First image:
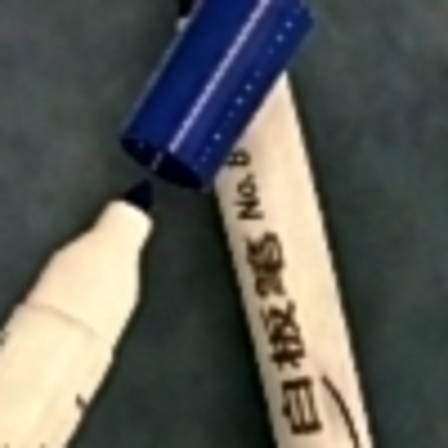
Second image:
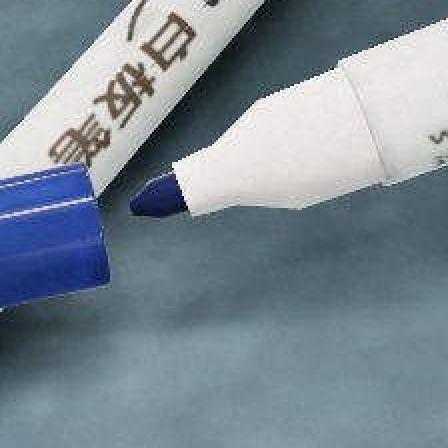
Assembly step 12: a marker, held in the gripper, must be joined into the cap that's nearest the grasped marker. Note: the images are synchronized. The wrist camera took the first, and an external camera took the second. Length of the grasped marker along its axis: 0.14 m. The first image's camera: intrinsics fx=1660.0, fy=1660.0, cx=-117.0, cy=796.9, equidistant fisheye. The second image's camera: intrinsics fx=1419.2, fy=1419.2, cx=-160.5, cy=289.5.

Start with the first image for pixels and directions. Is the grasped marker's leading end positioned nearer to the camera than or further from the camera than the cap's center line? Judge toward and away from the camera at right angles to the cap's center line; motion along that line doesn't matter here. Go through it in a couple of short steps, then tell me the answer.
The first image: leading end at [147, 183], cap at [162, 163]
The second image: leading end at [131, 209], cap at [97, 223]
Let g be the gap along the axis, d the offset away from the first image's camera, and s the offset to the right in the first image
s ≈ -0.3 mm
In the first image it looks 3.4 mm out along the axis: 0.97 g + 0.26 d = 3.4
In the second image it looks -0.7 mm across the axis (down is positive): 0.55 d - 0.83 s = -0.7
Solving: g = 4.0 mm, d = -1.7 mm
Final answer: Nearer
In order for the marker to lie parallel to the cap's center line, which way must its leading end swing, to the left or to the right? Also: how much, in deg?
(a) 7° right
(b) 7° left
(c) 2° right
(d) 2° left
c
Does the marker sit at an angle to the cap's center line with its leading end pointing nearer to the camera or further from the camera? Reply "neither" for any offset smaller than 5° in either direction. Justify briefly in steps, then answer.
If it were straight, the marker would be seen about 76° from end-on
It's seen about 64° from end-on
Its tail end leans 76 - 64 = 12° nearer to the camera, so its leading end points further from the camera
Final answer: Further
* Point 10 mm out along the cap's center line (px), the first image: [126, 221]
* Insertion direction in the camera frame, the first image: [0.51, -0.85, -0.15]
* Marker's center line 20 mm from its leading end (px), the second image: [306, 144]
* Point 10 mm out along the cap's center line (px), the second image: [184, 204]
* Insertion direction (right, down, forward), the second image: [-0.97, 0.21, 0.12]
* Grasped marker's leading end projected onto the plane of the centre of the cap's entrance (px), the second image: [96, 216]
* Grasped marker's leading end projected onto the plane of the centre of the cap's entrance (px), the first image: [162, 160]
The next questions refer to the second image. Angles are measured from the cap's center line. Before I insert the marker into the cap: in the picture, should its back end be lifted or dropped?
Dropped
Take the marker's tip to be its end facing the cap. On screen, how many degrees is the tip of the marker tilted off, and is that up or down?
8°, down
